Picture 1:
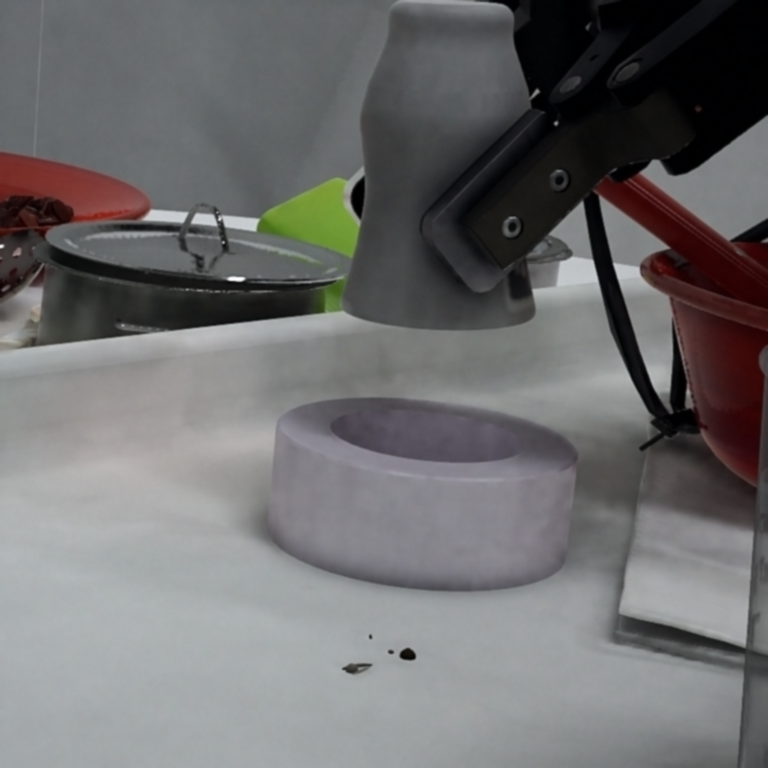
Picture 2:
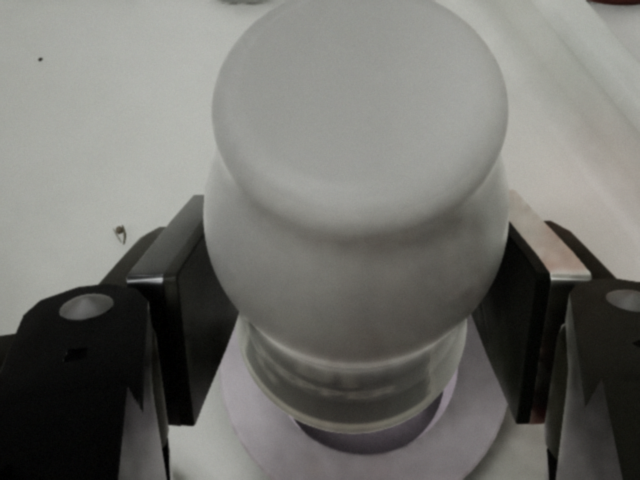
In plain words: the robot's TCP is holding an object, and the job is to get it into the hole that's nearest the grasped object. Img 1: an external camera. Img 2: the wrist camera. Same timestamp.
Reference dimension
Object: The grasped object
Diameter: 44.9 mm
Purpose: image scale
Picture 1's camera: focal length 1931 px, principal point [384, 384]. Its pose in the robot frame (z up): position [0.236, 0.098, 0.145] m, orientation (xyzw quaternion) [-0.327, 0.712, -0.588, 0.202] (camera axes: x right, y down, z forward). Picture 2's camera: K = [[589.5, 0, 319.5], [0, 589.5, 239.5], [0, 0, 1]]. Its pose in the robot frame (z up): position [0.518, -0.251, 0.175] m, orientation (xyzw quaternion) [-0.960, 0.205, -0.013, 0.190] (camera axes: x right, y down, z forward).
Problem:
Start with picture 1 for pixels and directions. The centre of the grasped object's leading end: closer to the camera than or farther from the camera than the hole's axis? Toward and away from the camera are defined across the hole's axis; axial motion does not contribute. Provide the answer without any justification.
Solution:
closer
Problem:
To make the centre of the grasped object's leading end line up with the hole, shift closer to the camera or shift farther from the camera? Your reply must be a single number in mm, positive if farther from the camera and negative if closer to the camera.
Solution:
3.5
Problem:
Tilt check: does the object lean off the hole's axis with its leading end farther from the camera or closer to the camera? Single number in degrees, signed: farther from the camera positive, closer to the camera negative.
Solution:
0
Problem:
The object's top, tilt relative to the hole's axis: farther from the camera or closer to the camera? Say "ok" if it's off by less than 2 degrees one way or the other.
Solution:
ok
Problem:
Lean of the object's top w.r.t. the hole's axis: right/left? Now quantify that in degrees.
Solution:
3 degrees left
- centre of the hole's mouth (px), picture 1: [427, 435]
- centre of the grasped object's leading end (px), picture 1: [437, 310]
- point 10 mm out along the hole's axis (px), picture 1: [431, 393]
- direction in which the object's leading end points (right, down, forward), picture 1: [-0.04, 0.97, 0.23]
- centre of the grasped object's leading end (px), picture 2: [350, 314]
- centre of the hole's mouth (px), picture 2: [362, 354]
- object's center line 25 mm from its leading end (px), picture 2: [352, 266]
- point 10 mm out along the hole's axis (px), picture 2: [363, 346]
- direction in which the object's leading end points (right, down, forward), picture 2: [0.03, 0.42, 0.91]
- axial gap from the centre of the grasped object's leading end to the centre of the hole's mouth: 30.5 mm
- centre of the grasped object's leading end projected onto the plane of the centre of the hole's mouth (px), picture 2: [350, 346]
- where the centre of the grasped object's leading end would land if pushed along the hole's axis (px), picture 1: [424, 438]
